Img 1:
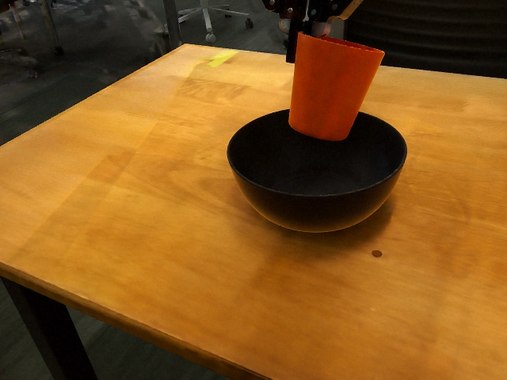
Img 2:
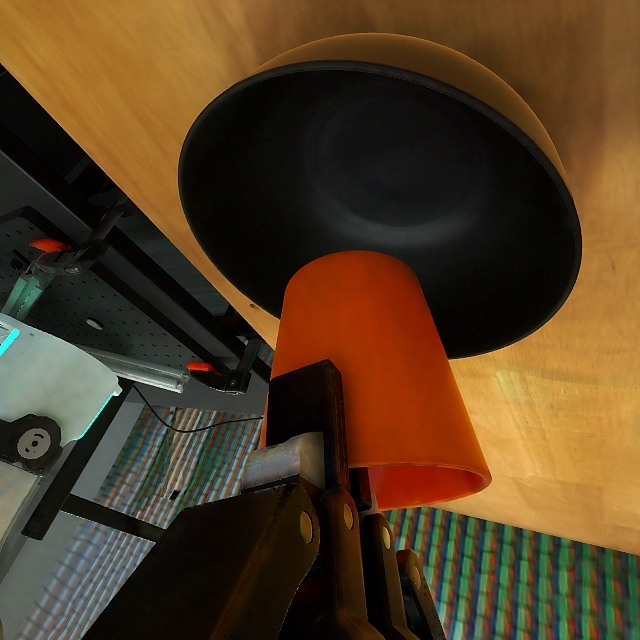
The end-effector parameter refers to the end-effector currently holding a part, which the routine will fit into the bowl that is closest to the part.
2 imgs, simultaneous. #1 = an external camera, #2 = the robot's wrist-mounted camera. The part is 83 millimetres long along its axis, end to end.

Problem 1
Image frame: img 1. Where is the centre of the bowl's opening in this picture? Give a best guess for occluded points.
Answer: (314, 144)
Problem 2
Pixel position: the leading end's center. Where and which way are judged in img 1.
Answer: (316, 131)
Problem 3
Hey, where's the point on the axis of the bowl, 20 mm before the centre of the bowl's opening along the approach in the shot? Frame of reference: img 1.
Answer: (314, 125)
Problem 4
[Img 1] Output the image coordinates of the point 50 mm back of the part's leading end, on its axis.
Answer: (331, 79)
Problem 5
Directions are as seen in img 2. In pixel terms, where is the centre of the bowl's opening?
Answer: (358, 261)
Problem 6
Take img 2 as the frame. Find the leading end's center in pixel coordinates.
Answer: (351, 289)
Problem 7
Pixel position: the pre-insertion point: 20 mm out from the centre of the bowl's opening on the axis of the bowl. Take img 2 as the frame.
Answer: (345, 296)
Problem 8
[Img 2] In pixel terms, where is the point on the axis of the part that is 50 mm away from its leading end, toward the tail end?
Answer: (361, 398)
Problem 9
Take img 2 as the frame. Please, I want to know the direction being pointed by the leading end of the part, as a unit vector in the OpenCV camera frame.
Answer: [-0.04, -0.85, 0.53]
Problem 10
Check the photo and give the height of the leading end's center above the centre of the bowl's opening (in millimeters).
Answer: 14.2 mm
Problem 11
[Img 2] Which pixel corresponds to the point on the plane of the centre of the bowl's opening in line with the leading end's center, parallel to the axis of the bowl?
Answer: (359, 264)
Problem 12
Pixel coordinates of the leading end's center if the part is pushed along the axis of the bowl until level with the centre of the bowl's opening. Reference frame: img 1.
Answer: (316, 144)
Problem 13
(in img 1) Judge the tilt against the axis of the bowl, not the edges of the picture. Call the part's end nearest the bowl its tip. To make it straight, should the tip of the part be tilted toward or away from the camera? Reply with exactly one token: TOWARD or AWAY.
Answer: AWAY
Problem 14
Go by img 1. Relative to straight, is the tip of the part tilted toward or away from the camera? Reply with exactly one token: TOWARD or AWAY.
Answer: TOWARD
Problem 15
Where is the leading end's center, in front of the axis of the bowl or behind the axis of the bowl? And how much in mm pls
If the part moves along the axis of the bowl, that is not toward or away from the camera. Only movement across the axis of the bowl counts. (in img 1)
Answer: In front, 0.8 mm
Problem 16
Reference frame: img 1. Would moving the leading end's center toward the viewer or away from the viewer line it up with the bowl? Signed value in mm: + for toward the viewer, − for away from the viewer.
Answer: -0.8
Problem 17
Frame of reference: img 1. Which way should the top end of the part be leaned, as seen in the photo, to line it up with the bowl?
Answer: Left
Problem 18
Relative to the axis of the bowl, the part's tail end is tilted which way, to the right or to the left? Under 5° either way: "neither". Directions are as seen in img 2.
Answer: Right
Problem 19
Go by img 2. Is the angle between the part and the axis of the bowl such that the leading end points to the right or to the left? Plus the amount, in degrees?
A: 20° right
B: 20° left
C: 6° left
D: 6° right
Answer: B
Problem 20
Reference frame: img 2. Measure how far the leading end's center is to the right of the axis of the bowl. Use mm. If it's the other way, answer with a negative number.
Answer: 1.2
